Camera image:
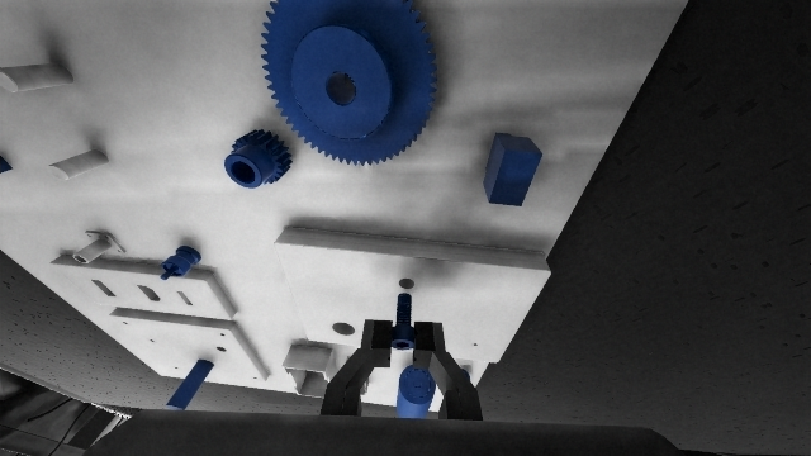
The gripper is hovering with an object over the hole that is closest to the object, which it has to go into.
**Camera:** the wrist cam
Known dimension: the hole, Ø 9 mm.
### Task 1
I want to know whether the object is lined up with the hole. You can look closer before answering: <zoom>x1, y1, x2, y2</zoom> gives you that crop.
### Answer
<zoom>330, 240, 460, 370</zoom>
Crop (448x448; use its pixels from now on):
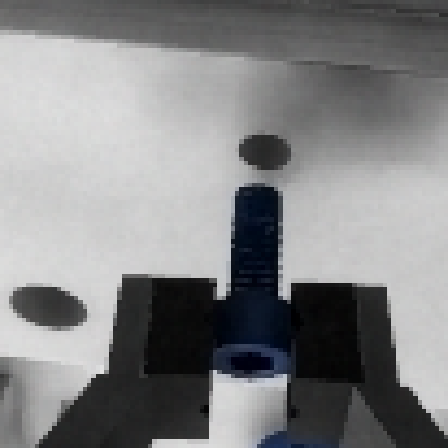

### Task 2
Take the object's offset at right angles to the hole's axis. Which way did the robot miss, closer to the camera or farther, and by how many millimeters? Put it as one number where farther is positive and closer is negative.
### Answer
+7 mm

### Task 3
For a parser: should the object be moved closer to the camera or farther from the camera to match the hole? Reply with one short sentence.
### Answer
It should be moved closer to the camera.

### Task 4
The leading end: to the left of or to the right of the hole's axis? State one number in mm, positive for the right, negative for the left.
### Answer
0

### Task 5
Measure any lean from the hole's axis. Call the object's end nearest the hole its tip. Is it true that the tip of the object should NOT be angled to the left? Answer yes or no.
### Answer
yes

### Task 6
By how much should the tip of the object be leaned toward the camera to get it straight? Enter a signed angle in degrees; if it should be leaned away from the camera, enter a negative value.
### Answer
-4°

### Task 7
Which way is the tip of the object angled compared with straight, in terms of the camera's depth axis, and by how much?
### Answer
Toward the camera, 4°
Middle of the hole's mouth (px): (265, 152)
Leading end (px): (258, 195)
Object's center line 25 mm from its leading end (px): (252, 340)
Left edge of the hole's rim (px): (238, 149)
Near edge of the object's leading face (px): (259, 181)
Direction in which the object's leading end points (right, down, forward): [0.03, -0.68, 0.74]
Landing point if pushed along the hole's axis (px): (260, 177)
